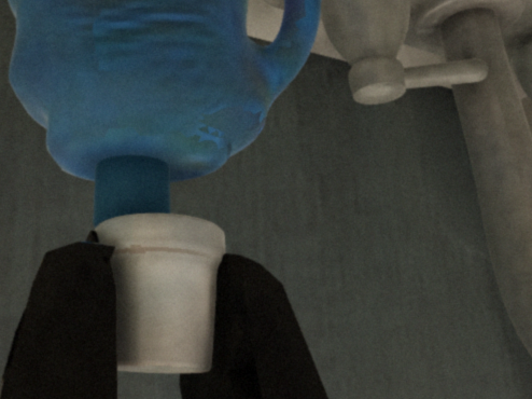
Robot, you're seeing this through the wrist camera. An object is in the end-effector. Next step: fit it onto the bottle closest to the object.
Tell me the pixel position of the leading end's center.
(158,233)
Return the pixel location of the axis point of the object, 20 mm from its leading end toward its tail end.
(156,344)
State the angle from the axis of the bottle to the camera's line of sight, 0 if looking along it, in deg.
77 degrees
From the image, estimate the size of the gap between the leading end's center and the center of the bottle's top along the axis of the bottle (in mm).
1.7 mm
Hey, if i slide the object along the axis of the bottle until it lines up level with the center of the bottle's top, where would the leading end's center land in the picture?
(158,224)
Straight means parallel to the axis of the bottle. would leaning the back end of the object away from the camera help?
yes
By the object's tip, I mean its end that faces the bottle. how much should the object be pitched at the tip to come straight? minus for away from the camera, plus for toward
+4°
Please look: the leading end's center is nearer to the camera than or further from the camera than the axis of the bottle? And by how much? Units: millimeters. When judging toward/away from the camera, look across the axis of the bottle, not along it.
Nearer, 2.8 mm
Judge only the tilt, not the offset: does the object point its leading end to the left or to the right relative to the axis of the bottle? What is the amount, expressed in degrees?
Right, 1 degree
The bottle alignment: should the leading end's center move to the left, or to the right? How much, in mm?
Left, 5.3 mm
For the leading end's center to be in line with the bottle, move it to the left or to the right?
Left
